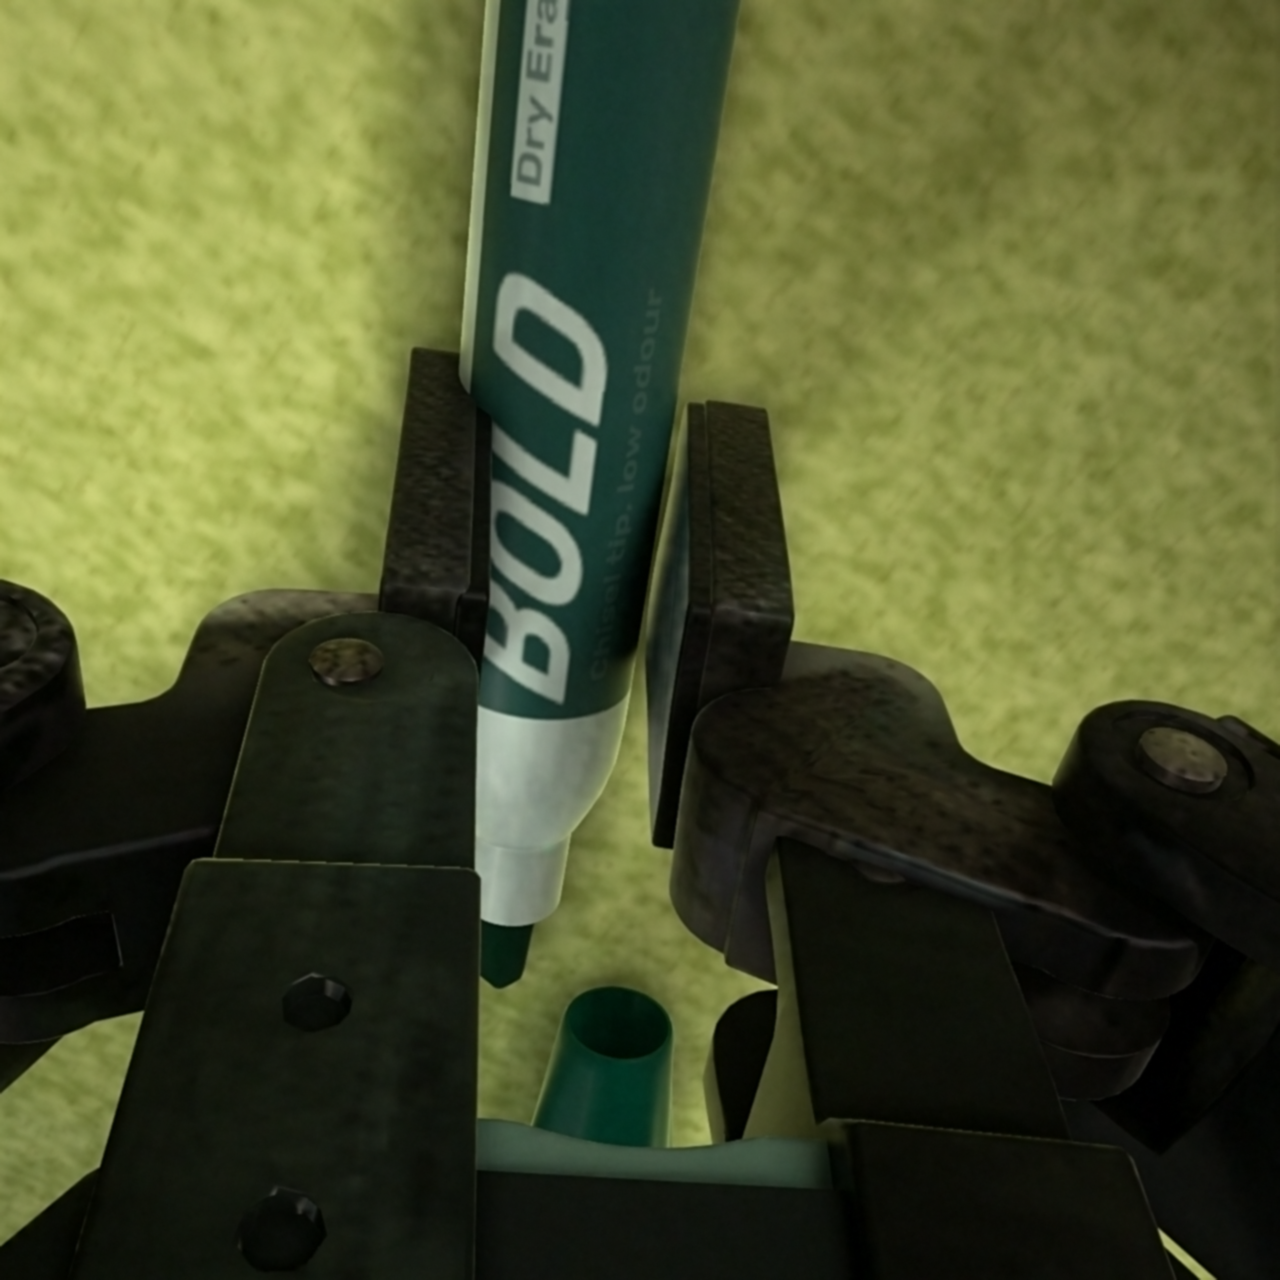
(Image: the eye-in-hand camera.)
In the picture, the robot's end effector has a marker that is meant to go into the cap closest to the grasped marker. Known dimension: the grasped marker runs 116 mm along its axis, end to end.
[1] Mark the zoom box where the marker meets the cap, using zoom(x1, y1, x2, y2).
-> zoom(210, 620, 770, 1180)
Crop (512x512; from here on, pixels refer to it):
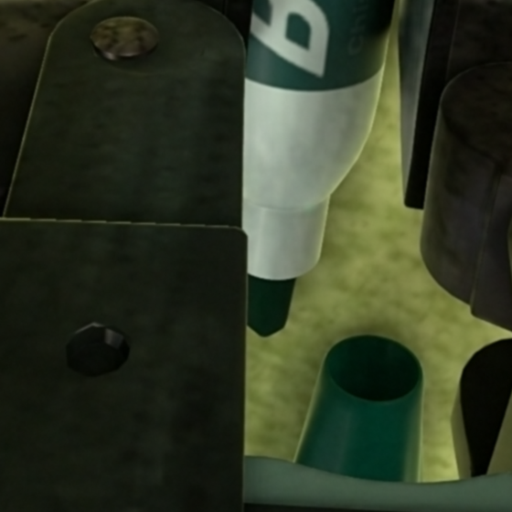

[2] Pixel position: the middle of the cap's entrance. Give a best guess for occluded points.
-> (373, 368)

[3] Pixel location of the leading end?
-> (264, 332)

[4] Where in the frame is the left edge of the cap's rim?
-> (328, 361)

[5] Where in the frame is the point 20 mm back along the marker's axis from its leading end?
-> (281, 188)

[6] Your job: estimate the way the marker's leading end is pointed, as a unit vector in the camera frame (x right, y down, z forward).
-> [-0.14, 0.87, 0.47]

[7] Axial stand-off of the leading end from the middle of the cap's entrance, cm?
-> 0.8 cm

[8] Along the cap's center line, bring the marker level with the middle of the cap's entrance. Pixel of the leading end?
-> (257, 386)

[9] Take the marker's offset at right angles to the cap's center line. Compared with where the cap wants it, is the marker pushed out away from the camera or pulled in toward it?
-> Pulled in

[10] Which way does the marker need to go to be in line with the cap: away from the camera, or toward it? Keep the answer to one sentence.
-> It needs to go away from the camera.

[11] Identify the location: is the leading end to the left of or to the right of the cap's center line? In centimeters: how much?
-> Left, 1.3 cm

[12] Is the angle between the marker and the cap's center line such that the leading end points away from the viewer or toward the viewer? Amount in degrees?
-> Away, 3 degrees

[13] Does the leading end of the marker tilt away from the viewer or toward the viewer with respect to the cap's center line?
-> Away
